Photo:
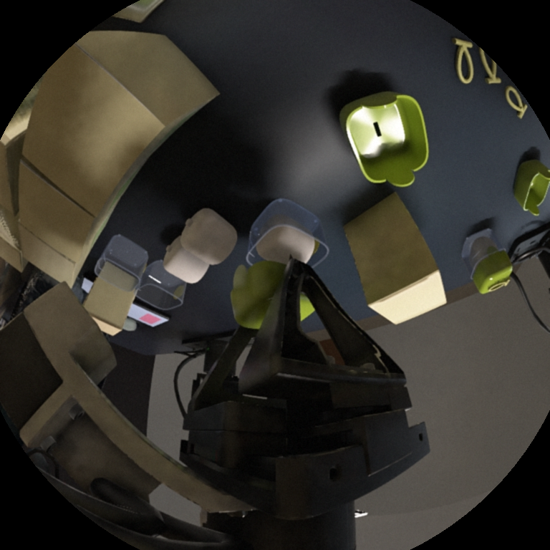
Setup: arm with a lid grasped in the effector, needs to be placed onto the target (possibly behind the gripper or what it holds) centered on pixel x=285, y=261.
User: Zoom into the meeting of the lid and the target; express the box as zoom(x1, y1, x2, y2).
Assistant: zoom(220, 210, 350, 340)
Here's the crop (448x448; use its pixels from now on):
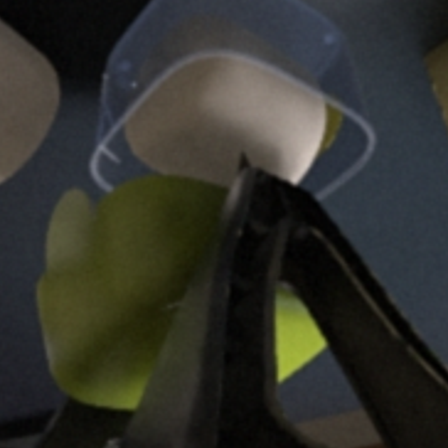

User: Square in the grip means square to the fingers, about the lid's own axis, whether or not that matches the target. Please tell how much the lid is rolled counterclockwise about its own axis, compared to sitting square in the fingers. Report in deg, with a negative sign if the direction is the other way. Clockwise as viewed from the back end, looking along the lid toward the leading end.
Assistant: -1

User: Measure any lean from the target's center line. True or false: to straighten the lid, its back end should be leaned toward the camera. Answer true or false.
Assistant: false

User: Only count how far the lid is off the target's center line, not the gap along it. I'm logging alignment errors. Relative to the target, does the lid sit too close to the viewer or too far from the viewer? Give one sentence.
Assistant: It sits too far from the viewer.

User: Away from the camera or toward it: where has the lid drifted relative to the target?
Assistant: Away from it

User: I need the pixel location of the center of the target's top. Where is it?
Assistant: (226,176)

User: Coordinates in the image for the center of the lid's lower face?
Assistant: (169,225)

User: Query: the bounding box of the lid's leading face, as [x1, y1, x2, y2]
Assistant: [50, 181, 272, 261]

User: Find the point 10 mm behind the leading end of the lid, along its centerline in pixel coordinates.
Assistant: (179,268)

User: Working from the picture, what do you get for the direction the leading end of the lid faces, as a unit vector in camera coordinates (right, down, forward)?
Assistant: [-0.20, -0.77, 0.60]

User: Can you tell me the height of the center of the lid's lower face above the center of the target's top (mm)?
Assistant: 7.4 mm

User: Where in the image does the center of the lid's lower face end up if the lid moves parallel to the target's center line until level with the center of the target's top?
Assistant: (169,194)

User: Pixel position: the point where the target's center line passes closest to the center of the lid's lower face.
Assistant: (228,207)

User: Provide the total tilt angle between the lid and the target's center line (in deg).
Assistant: 12 degrees
